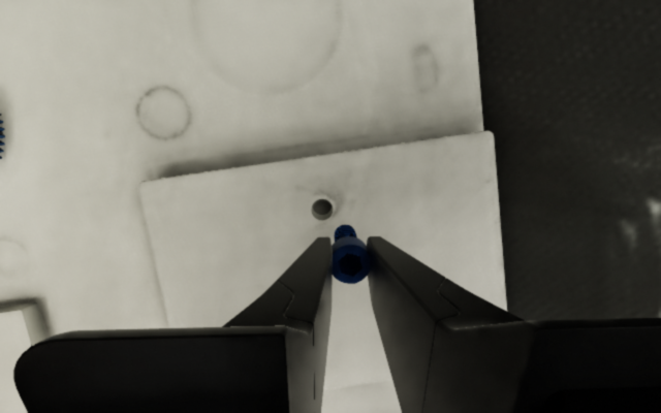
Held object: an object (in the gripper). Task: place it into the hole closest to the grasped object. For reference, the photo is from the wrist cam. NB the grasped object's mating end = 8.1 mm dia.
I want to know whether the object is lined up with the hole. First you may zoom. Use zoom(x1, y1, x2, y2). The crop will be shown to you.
zoom(290, 180, 400, 290)
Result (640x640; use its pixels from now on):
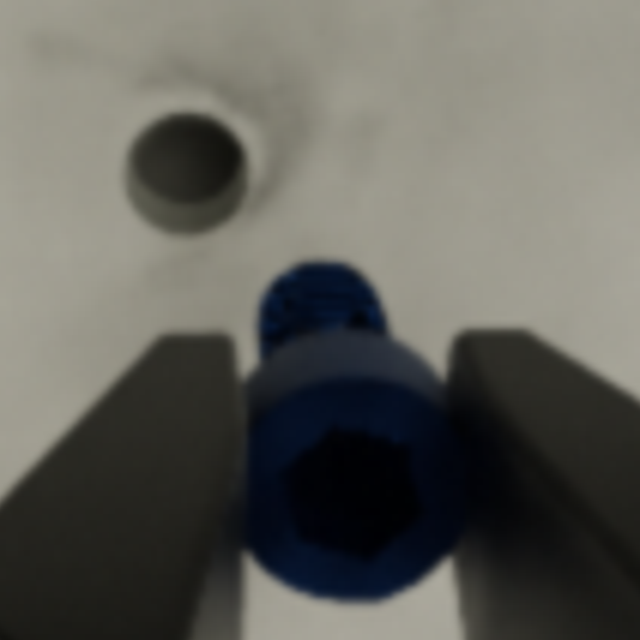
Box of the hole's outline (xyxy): [125, 112, 248, 234]
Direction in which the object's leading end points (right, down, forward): [-0.02, -0.24, 0.97]
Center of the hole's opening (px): x=186, y=174
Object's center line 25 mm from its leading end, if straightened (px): x=350, y=421
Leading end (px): x=319, y=317
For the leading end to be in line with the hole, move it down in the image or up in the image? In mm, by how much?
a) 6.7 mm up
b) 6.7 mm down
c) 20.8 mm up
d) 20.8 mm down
a
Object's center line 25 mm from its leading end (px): x=348, y=470
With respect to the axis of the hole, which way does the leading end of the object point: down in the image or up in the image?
Up
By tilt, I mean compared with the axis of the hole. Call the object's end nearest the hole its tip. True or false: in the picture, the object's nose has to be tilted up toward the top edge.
False
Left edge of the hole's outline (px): x=124, y=174
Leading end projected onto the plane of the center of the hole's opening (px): x=303, y=263
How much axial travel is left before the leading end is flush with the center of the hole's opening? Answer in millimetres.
Can't tell exactly from nearly end-on: probably 9 to 24 mm. A side view would help.
